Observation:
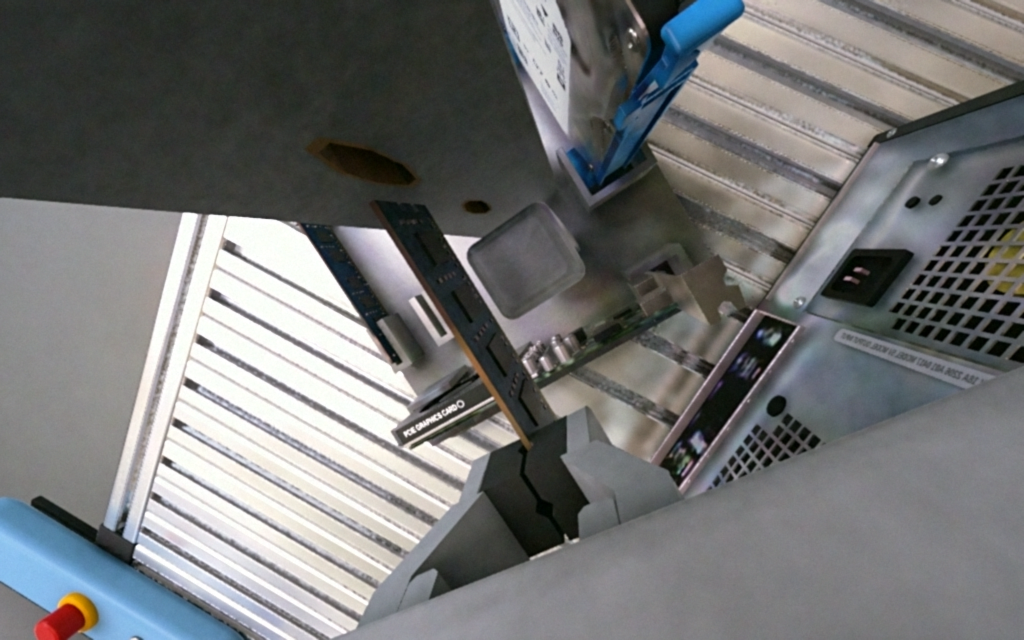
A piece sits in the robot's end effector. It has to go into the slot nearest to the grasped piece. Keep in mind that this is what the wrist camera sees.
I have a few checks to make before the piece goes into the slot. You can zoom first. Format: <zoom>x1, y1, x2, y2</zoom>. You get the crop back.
<zoom>160, 50, 630, 520</zoom>
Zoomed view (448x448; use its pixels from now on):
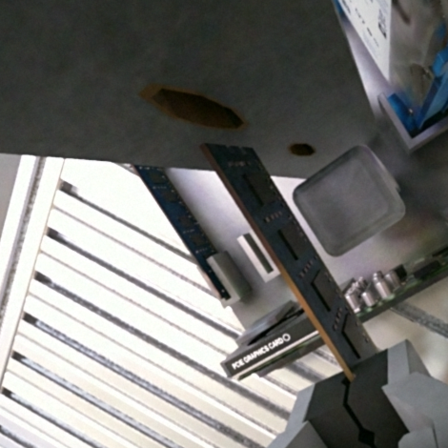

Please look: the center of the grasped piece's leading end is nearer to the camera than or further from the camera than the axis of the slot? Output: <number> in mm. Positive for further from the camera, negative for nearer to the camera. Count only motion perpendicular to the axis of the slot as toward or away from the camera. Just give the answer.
14.2

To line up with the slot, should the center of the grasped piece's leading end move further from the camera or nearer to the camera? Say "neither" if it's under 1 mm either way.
Nearer
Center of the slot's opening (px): (206, 113)
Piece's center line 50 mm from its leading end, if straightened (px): (339, 318)
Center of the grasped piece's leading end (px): (229, 147)
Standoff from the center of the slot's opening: 3.6 mm

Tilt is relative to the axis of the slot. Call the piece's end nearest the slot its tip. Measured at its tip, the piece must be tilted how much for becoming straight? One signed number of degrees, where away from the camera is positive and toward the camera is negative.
+5°

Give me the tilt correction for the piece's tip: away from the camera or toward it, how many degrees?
Away from the camera, 5°
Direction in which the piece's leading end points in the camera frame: [-0.52, -0.84, -0.15]
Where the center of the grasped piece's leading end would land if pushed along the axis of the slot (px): (221, 134)
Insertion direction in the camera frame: [-0.53, -0.84, -0.07]
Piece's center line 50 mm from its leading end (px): (336, 315)
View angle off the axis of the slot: 67°
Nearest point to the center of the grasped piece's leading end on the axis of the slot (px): (216, 128)
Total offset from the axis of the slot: 14.2 mm
